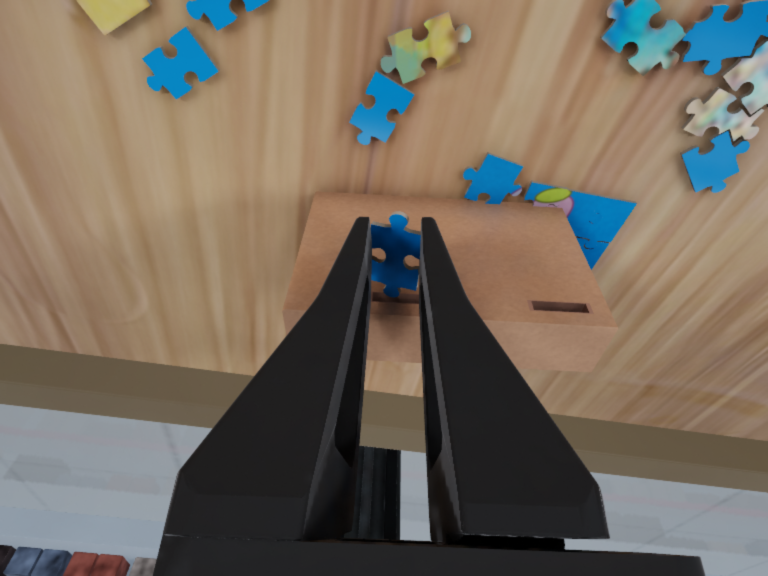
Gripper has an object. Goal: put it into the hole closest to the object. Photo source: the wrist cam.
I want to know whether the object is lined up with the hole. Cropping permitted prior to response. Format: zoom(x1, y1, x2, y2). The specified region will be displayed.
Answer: zoom(290, 190, 450, 350)
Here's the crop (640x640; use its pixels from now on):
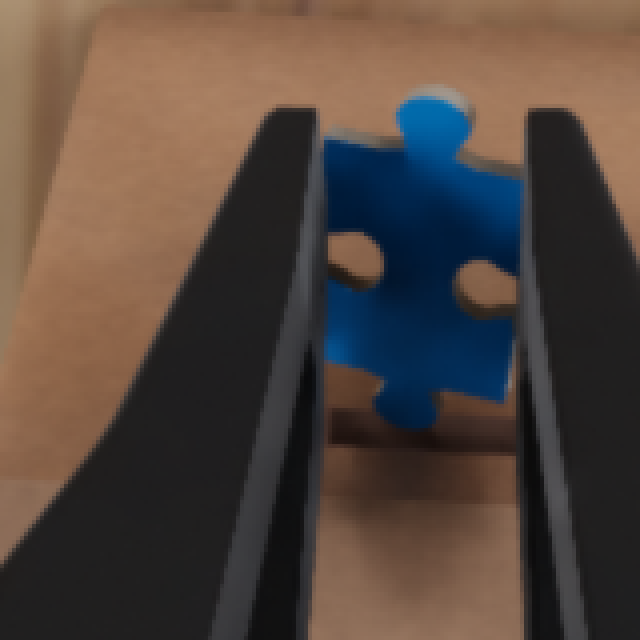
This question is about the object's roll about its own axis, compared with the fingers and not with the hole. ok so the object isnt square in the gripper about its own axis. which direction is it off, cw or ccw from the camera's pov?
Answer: cw
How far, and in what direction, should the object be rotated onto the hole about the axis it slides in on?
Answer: 15 degrees counterclockwise
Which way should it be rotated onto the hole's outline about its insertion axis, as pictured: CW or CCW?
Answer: CCW
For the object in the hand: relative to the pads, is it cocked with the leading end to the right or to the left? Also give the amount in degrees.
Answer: Left, 5°
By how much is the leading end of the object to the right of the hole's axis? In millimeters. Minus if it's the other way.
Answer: -2.7
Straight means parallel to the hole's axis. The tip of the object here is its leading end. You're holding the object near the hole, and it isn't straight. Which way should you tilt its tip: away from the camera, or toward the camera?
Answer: away
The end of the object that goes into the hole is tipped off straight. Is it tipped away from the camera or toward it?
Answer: toward
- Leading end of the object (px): (406, 421)
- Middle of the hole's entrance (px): (439, 432)
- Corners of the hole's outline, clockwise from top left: (330, 408), (548, 420), (550, 456), (327, 444)
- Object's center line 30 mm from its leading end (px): (439, 92)
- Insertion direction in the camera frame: [-0.04, 0.72, 0.69]
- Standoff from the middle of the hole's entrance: 1.1 mm
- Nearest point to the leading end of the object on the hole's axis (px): (440, 422)
